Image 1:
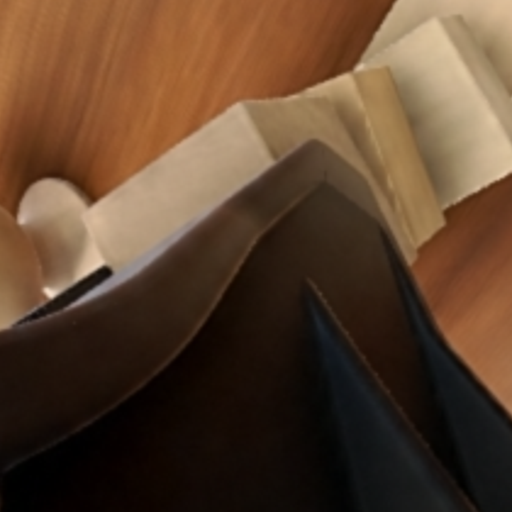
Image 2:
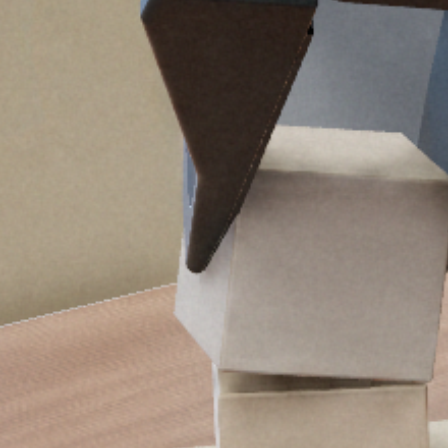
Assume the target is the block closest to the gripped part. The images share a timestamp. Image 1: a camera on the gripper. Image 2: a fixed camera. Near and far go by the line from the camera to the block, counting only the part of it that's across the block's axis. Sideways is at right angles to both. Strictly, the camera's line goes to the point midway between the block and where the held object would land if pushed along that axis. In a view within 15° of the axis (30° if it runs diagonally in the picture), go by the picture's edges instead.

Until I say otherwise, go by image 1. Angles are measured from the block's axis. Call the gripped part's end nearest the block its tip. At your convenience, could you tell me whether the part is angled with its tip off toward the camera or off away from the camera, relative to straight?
Away
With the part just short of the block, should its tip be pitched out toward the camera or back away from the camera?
Out toward the camera
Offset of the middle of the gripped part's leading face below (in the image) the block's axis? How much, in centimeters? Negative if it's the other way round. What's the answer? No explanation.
0.39
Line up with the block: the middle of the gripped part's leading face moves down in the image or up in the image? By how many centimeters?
Up, 0.39 cm
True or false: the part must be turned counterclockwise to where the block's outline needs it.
False
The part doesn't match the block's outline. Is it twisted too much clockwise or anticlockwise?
anticlockwise
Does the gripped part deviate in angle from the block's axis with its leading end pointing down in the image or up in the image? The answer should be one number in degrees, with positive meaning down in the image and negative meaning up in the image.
0.6
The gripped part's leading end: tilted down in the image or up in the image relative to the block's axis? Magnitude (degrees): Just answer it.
Down, 0.6°
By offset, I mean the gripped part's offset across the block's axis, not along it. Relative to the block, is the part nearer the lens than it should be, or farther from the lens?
Farther
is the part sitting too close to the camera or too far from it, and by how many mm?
too far from the camera, 2.8 mm
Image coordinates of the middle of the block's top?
[306, 187]
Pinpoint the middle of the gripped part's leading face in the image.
[295, 220]
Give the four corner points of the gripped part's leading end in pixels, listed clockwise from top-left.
[185, 186], [326, 93], [421, 255], [269, 334]
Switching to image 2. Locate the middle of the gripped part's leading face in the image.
[301, 349]
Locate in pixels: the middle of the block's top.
[317, 358]
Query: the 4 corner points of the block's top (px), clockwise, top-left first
[209, 334], [413, 324], [428, 384], [216, 394]
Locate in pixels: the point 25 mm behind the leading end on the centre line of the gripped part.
[323, 173]
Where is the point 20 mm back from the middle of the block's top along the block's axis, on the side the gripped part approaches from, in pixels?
[312, 219]
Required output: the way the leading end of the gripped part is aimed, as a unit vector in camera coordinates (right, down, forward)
[-0.11, 0.96, 0.25]
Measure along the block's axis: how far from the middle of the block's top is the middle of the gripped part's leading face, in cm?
0.27 cm
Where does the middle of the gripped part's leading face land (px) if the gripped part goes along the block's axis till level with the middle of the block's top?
[301, 368]
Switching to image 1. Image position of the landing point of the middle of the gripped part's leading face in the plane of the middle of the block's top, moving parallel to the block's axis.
[304, 215]
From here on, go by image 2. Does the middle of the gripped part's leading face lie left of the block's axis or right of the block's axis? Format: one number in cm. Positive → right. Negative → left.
-0.22
